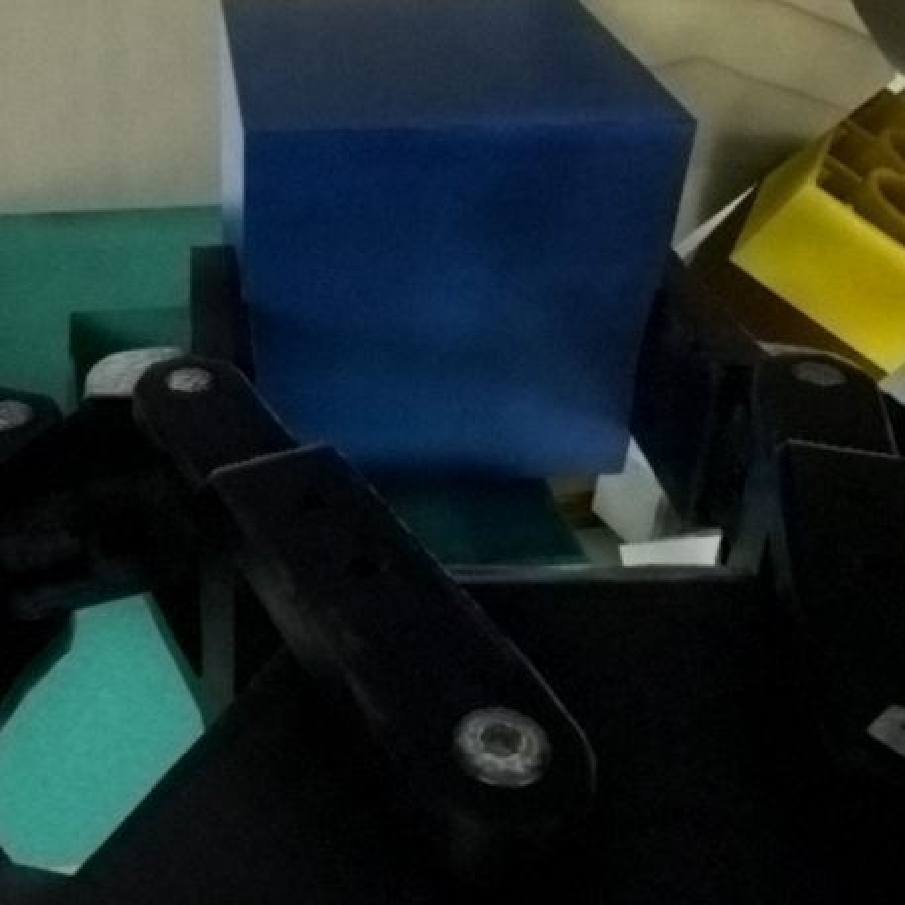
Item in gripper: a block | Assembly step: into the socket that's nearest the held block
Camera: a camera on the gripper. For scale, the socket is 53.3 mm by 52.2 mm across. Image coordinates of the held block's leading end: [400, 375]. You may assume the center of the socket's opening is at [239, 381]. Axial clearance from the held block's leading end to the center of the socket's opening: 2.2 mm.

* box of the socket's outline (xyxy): [62, 296, 450, 492]
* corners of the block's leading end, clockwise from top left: [222, 295], [524, 284], [623, 475], [242, 491]
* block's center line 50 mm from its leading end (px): [427, 63]
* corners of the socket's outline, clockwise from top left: [70, 312], [374, 296], [450, 468], [62, 492]
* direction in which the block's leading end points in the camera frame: [0.01, 0.85, 0.52]
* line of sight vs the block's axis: 55°
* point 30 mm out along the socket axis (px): [238, 203]
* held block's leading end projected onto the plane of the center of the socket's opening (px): [399, 387]
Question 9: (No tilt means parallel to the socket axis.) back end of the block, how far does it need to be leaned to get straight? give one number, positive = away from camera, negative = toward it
+4°
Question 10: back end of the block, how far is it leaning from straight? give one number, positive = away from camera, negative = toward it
-4°
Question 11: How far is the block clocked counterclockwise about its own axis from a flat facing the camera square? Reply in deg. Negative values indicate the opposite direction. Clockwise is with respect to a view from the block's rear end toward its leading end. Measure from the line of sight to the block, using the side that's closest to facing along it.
13
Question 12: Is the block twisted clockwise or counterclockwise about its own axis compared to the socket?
clockwise
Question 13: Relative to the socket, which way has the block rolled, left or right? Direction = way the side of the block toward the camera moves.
left
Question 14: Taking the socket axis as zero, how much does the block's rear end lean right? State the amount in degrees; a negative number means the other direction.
0
